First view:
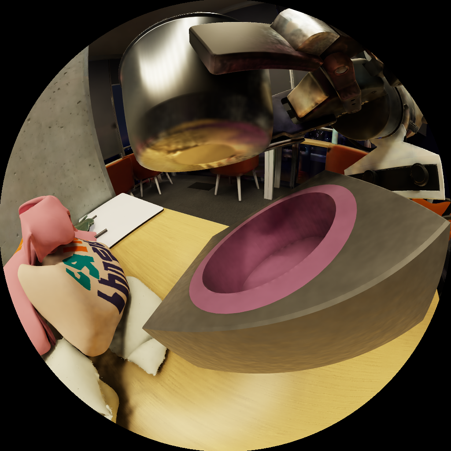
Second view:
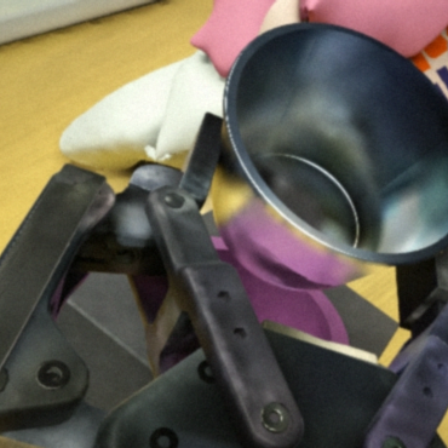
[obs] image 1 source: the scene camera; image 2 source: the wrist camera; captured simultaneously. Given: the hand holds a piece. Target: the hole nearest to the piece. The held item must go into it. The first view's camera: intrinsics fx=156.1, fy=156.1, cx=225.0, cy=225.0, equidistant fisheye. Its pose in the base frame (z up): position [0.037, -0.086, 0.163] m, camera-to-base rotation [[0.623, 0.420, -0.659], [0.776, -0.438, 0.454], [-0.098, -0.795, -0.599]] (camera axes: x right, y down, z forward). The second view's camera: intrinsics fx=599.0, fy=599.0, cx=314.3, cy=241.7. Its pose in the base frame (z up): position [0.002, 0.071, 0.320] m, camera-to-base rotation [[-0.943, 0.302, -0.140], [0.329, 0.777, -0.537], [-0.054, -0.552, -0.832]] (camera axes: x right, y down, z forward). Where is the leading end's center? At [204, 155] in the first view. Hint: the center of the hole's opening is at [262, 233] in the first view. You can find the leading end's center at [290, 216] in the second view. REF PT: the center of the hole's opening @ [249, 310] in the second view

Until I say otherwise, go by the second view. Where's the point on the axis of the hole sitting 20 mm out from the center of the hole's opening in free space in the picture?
[271, 272]

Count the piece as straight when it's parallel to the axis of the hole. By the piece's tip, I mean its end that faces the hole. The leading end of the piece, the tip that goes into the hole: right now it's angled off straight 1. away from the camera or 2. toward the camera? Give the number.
1

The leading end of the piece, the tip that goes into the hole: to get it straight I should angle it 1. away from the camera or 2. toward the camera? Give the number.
2

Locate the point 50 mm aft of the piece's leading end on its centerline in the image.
[357, 137]

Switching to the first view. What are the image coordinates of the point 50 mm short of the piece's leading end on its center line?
[194, 76]

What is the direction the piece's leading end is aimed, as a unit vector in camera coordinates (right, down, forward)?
[0.15, 0.98, 0.15]

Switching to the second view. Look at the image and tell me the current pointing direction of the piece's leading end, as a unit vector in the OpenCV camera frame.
[-0.42, 0.41, 0.81]

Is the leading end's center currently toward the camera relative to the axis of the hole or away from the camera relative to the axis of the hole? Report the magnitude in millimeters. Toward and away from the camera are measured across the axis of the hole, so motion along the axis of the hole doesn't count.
Away, 1 mm

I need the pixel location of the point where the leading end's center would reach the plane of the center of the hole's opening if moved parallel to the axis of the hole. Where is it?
[241, 304]

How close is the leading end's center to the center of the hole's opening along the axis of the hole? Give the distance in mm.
44 mm

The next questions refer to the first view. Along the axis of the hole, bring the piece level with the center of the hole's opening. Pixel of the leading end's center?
[262, 236]

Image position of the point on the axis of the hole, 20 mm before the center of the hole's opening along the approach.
[238, 198]

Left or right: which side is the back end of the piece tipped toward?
Right

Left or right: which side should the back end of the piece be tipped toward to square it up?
Left
